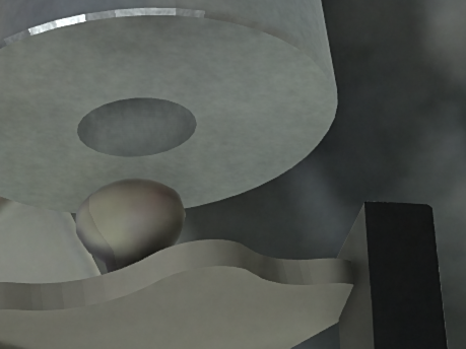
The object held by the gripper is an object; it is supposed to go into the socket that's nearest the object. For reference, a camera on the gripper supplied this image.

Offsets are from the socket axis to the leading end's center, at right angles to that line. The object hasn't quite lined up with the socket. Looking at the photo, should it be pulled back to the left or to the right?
It should be pulled back to the right.
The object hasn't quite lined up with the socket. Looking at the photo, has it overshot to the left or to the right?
It has overshot to the left.
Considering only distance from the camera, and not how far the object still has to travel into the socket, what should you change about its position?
Move it farther from the camera
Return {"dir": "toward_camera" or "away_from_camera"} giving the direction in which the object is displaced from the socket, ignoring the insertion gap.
{"dir": "toward_camera"}
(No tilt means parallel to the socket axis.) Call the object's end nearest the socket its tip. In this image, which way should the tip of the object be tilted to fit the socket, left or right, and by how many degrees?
Right, 5 degrees
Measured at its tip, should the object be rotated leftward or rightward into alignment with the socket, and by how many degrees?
Rightward, 5°
